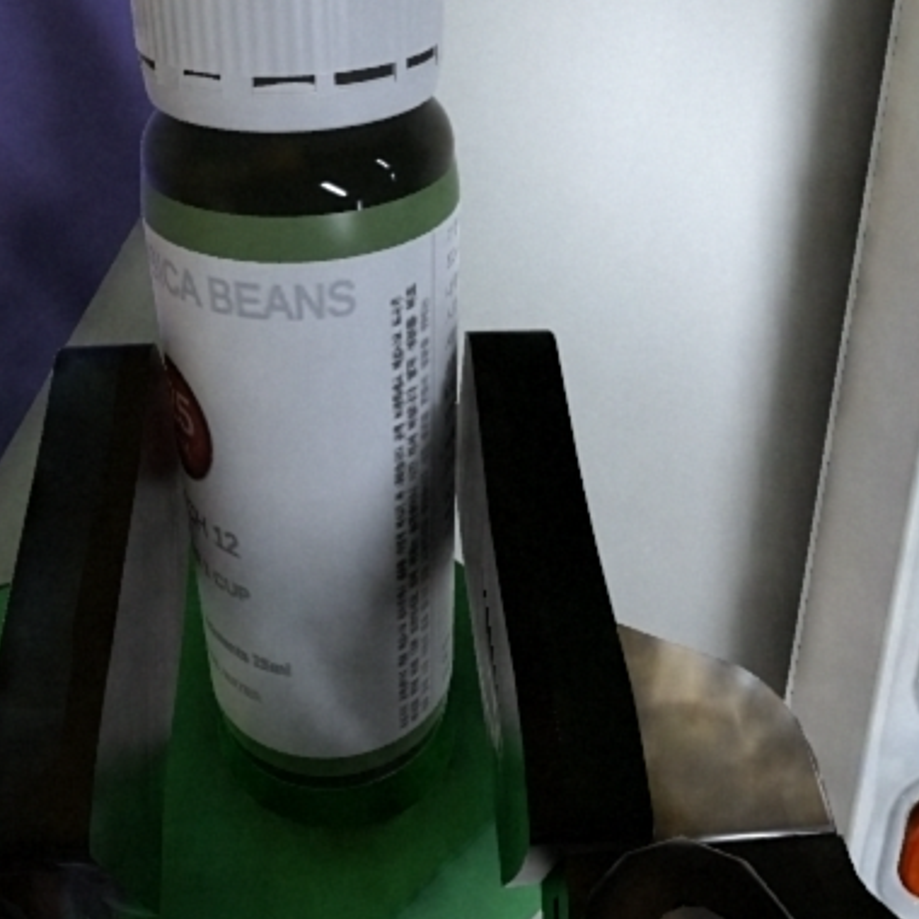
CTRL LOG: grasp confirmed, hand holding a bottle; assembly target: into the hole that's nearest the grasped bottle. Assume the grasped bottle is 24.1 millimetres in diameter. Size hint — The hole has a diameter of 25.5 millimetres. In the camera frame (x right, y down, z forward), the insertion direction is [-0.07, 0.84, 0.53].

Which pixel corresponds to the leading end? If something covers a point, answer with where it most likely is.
(335, 702)

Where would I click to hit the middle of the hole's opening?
(337, 716)

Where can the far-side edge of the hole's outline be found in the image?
(343, 624)

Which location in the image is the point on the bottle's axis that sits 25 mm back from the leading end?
(323, 515)

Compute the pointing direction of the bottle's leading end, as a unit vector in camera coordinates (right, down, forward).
[0.02, 0.87, 0.50]

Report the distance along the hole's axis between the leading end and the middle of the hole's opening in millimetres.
4.7 mm

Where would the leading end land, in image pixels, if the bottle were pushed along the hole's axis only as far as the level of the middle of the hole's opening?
(333, 730)

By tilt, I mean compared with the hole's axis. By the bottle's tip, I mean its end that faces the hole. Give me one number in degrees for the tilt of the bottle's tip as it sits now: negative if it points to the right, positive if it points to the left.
-5°

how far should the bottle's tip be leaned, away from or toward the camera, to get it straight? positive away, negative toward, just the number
+2°

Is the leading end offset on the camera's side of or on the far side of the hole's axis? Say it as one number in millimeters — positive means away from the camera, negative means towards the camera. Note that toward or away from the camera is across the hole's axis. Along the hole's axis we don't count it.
-1.8

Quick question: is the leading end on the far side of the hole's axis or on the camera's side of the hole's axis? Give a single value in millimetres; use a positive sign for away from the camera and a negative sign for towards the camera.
-1.8

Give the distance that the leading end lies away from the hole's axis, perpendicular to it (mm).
1.8
